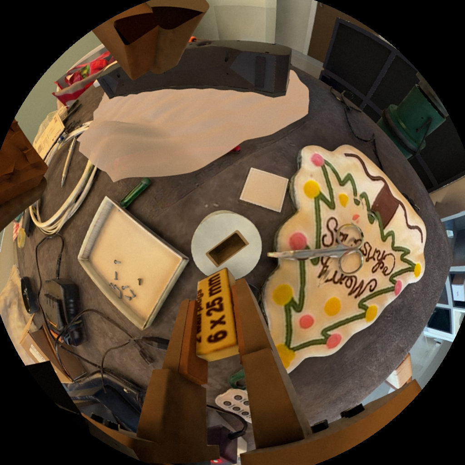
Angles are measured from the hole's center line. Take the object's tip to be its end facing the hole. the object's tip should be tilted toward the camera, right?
no
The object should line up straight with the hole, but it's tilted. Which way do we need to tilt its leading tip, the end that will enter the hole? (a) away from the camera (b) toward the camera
a
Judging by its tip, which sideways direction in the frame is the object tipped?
Right
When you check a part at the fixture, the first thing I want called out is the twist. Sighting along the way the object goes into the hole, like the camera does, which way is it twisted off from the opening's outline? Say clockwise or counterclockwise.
clockwise
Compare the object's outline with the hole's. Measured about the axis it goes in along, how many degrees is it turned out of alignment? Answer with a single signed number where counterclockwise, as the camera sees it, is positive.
-5 degrees
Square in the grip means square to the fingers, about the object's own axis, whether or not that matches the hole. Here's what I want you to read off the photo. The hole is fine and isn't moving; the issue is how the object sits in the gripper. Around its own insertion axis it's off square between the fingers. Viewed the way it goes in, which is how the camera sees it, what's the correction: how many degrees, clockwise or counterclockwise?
6 degrees clockwise
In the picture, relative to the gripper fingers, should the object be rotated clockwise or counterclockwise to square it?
It should be rotated clockwise.
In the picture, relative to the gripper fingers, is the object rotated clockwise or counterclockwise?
It's rotated counterclockwise.
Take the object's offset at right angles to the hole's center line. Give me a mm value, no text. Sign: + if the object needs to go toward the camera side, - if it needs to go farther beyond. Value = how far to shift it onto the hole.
12
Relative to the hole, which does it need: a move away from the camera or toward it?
toward
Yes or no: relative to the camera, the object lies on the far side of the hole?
Yes
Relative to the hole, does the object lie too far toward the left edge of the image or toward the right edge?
It lies too far toward the left edge.
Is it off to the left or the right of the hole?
left
